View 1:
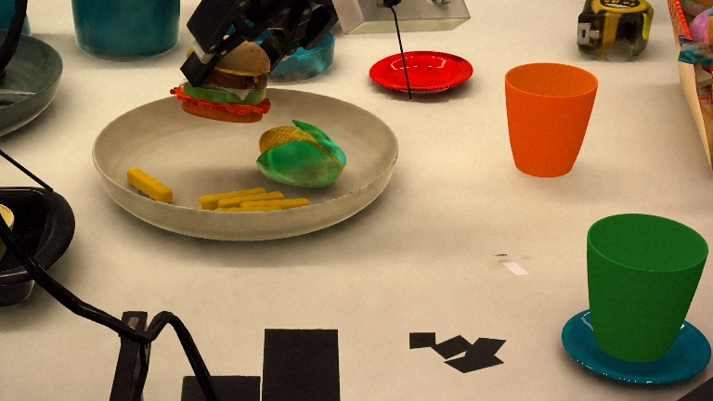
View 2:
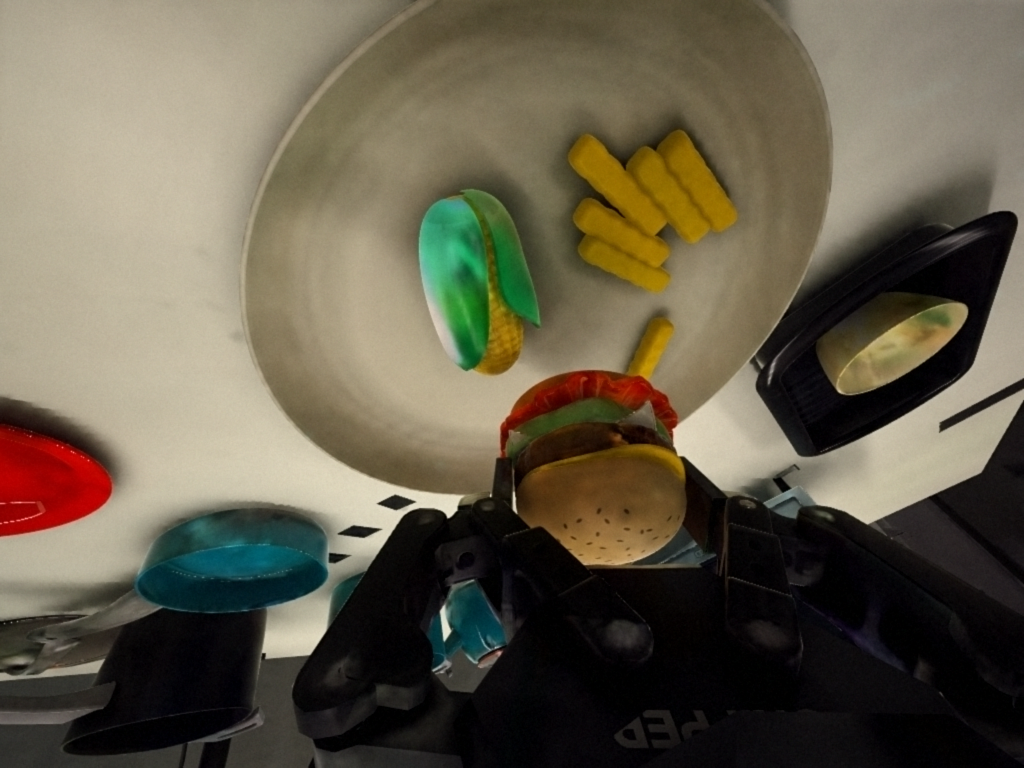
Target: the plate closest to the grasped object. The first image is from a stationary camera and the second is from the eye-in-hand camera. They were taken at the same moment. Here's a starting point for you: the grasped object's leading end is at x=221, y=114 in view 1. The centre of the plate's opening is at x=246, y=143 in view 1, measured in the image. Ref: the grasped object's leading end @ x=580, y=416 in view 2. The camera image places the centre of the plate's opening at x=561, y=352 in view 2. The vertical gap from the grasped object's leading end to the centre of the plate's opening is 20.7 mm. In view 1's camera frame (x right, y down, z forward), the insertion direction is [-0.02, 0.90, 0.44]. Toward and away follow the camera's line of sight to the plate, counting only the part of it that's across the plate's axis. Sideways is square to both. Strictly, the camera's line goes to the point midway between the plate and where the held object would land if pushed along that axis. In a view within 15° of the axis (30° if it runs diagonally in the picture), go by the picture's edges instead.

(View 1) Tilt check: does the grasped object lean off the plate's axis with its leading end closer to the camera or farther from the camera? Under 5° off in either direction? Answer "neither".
closer
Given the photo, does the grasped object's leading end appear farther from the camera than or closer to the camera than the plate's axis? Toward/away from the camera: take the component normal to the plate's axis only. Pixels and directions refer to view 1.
farther
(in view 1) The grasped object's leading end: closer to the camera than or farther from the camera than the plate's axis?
farther
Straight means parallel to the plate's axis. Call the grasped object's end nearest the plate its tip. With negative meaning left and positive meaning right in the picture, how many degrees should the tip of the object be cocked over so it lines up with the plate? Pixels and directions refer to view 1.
8°
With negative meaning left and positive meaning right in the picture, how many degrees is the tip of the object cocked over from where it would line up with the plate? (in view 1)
-8°
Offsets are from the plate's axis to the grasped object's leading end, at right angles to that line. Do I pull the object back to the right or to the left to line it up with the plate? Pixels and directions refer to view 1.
right
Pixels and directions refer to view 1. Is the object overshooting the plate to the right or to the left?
left
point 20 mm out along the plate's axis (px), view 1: x=246, y=121
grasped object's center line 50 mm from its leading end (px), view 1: x=229, y=53
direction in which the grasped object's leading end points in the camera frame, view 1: [-0.14, 0.96, 0.23]
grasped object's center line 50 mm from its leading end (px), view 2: x=597, y=520
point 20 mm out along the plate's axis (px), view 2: x=577, y=382
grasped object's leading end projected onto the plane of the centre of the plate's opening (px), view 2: x=565, y=386
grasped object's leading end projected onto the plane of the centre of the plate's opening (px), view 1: x=222, y=137
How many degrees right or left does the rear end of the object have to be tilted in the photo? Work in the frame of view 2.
14° right.
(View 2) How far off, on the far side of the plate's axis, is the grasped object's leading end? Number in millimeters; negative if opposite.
23.5
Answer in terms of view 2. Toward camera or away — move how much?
23.5 mm toward the camera.
